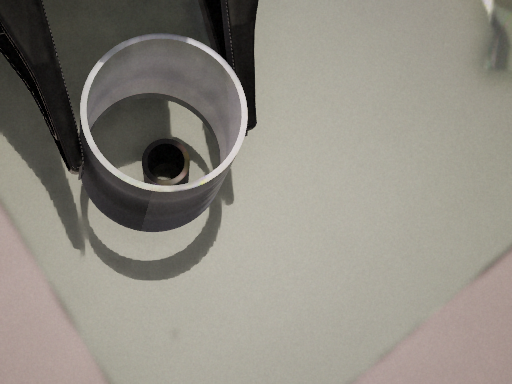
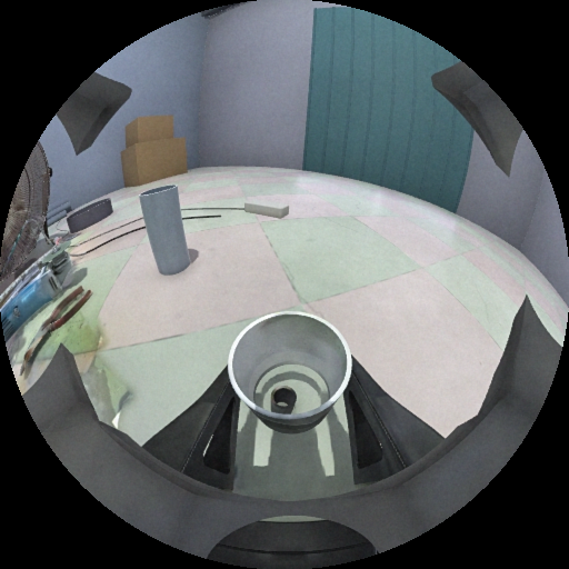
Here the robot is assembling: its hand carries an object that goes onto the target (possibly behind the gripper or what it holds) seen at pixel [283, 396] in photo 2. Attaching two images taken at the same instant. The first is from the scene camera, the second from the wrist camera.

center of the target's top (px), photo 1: (165, 161)
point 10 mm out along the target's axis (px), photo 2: (284, 391)
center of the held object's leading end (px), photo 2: (291, 396)
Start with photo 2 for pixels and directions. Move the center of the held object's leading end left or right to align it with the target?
left
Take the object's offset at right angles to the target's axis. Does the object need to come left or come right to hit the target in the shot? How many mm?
Left, 5 mm
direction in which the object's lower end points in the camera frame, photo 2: [0.05, 0.76, 0.65]
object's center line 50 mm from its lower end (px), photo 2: (289, 365)
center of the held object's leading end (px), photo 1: (151, 161)
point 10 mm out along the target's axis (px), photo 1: (165, 155)
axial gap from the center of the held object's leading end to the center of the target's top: 3 mm
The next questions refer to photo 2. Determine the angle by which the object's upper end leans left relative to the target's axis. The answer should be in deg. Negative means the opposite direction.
5
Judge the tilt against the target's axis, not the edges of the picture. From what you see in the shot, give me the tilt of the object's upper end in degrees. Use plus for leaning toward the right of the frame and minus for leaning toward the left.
-5°
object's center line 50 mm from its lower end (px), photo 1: (162, 118)
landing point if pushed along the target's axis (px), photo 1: (152, 163)
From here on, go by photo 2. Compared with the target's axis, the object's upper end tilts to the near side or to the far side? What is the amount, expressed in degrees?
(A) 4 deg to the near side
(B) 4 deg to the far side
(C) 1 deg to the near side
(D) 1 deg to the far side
A
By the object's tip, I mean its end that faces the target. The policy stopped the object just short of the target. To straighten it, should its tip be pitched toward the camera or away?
Its tip should be pitched toward the camera.
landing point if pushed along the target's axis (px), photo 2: (291, 397)
